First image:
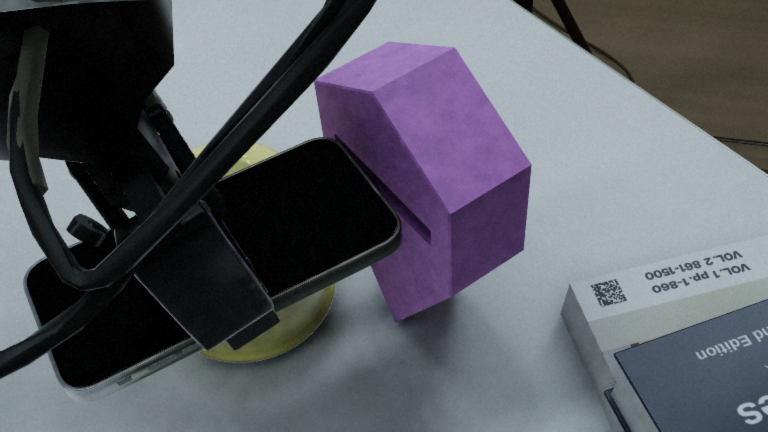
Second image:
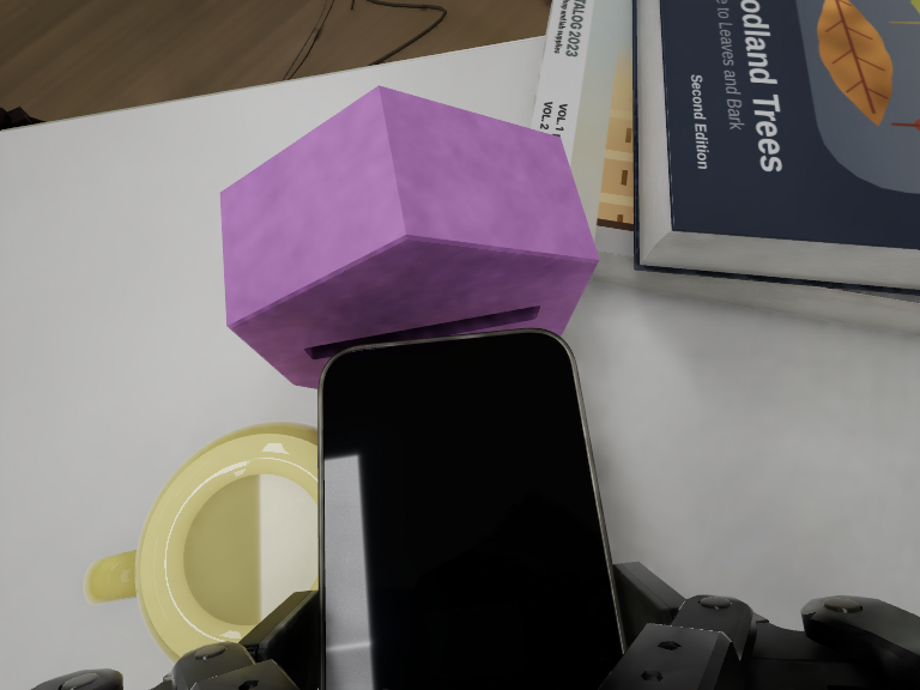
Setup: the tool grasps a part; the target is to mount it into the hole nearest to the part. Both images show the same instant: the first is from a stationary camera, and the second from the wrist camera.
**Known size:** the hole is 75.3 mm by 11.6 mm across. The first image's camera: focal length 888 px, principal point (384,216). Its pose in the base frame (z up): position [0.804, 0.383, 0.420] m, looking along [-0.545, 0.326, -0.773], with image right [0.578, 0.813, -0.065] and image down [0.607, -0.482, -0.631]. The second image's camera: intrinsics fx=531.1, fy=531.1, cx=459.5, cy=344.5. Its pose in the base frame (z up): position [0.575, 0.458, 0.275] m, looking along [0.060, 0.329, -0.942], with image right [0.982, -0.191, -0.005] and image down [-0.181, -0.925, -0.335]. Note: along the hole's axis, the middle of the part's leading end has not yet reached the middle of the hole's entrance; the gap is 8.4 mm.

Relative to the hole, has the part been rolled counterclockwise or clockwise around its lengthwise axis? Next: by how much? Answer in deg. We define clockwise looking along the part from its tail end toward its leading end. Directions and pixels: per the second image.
2° counterclockwise
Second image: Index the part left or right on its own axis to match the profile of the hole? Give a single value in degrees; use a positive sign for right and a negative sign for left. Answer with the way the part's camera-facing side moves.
2
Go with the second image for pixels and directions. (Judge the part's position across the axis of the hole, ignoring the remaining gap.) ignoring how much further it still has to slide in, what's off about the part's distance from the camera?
it's too close
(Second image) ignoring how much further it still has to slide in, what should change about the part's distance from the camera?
make it farther
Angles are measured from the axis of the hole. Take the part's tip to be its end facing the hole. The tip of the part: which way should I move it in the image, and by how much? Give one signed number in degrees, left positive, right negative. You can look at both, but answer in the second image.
6°
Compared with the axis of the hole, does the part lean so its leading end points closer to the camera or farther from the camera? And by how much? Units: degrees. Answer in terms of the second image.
0°
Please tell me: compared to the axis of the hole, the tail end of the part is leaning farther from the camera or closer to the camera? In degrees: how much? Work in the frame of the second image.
0°
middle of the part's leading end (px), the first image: (370,184)
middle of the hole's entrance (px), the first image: (380,187)
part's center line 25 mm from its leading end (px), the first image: (319,208)
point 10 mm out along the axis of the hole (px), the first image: (362,198)
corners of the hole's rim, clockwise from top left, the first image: (334,132), (430,230), (431,247), (336,149)
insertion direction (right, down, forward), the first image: [0.81, -0.48, 0.33]
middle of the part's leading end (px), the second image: (444,340)
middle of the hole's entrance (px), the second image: (424,333)
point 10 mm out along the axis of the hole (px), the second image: (430,362)
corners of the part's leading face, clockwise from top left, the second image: (338,345), (547,324), (543,335), (346,355)
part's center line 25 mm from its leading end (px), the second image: (451,424)
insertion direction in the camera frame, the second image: [-0.19, -0.92, 0.33]
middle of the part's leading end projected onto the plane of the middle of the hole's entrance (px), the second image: (439,314)
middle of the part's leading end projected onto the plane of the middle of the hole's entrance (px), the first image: (385,175)
